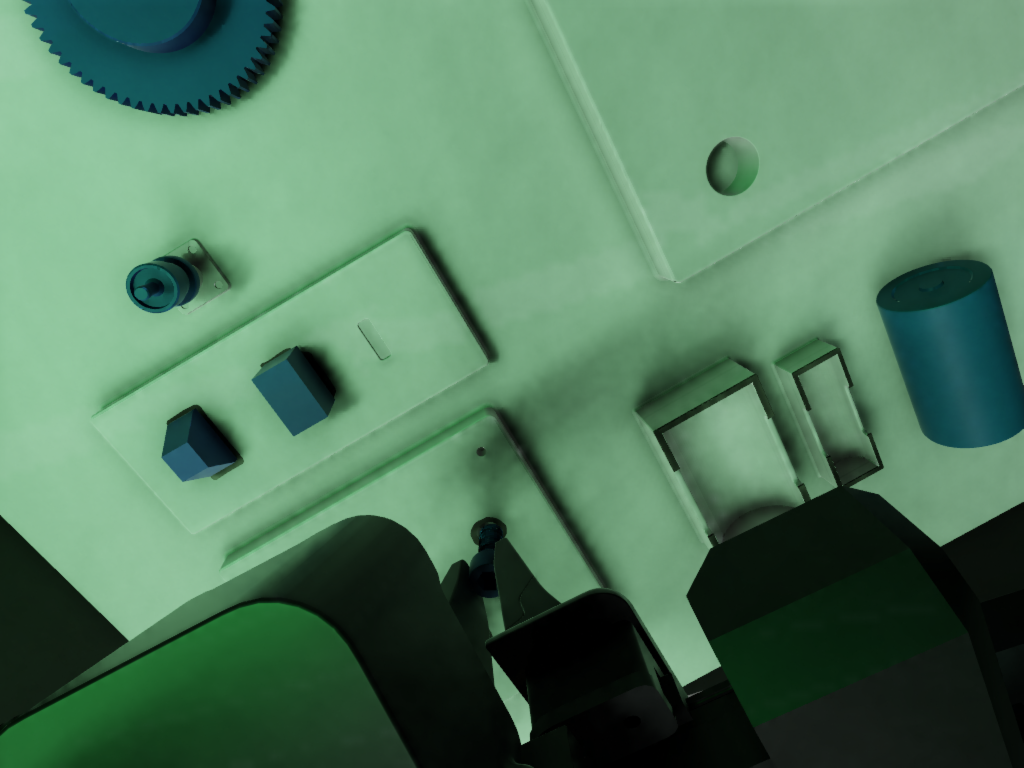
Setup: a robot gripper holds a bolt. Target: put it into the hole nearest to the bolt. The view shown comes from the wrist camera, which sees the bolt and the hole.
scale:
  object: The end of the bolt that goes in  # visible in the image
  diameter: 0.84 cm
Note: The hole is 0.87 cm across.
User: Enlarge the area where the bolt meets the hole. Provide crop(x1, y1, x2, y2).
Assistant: crop(440, 480, 540, 580)
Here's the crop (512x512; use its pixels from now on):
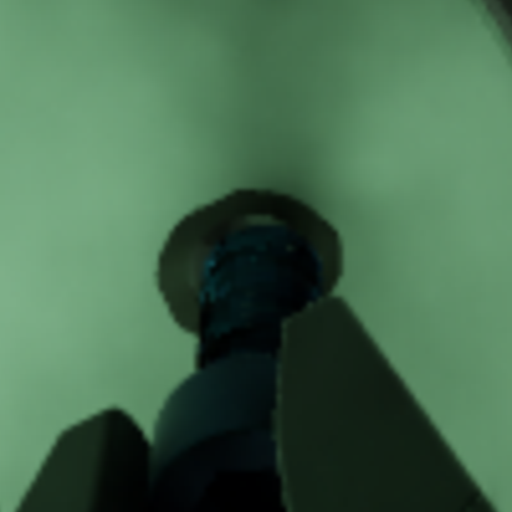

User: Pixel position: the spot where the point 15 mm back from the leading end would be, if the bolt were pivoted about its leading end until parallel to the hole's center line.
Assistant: (285, 397)

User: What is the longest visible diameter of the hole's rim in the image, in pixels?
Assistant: 126

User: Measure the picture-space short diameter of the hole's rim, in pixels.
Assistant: 108

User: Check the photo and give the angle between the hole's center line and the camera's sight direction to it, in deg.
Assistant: 32

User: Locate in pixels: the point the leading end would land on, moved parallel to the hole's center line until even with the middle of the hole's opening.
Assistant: (256, 239)

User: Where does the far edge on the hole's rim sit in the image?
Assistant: (259, 324)

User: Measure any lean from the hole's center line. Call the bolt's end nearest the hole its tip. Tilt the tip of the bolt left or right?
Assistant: Left

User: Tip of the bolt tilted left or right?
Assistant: Right

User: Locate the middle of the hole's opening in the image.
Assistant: (249, 270)

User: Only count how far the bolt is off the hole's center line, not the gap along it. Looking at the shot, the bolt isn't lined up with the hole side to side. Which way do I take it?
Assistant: Left

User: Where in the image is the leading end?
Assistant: (262, 272)

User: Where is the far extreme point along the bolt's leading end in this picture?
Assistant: (272, 325)

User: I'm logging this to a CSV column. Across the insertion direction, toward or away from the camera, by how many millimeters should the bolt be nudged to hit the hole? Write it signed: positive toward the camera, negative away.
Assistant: -2.4

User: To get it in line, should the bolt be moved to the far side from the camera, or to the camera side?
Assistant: To the far side from the camera, 2.4 mm.

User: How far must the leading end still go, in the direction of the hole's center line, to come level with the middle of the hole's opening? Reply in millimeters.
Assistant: 4.4 mm

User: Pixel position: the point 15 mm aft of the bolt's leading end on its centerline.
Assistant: (259, 397)

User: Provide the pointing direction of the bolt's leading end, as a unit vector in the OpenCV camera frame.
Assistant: [-0.02, -0.31, 0.95]
